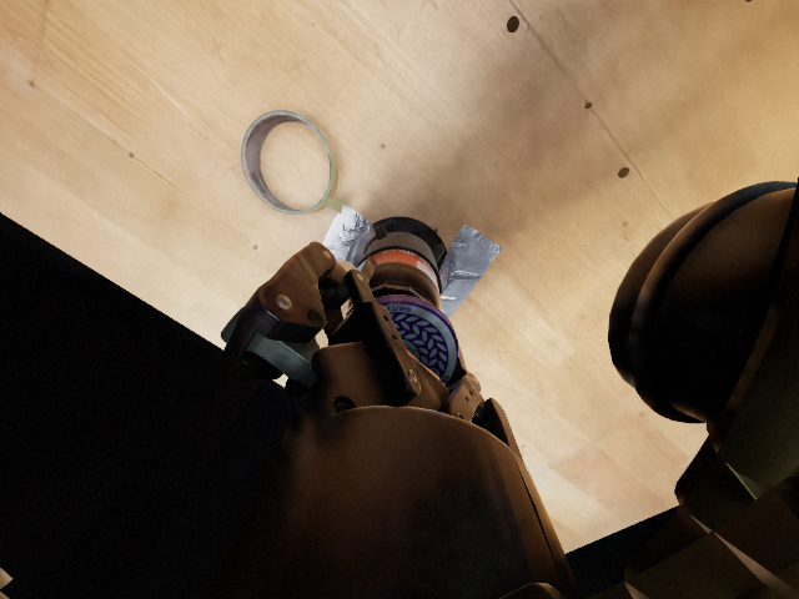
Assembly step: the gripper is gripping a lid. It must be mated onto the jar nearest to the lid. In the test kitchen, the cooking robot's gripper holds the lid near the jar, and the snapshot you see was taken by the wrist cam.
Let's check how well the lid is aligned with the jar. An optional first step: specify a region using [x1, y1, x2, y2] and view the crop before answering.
[310, 210, 540, 440]
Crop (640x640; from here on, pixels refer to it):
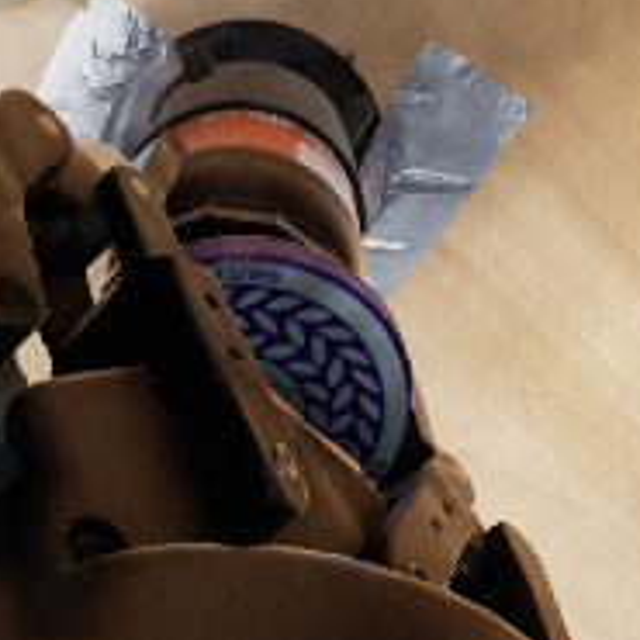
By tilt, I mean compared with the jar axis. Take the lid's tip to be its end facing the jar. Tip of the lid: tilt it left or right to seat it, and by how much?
Right by 4°
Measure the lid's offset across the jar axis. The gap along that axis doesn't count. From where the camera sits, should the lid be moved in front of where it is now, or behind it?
behind
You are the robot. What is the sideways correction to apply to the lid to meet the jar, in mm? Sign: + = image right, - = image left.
-5 mm
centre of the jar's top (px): (225, 336)
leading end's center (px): (241, 392)
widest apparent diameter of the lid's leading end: 337 px
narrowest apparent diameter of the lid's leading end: 290 px
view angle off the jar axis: 31°
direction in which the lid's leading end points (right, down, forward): [-0.03, -0.36, 0.93]
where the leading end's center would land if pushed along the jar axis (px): (246, 327)
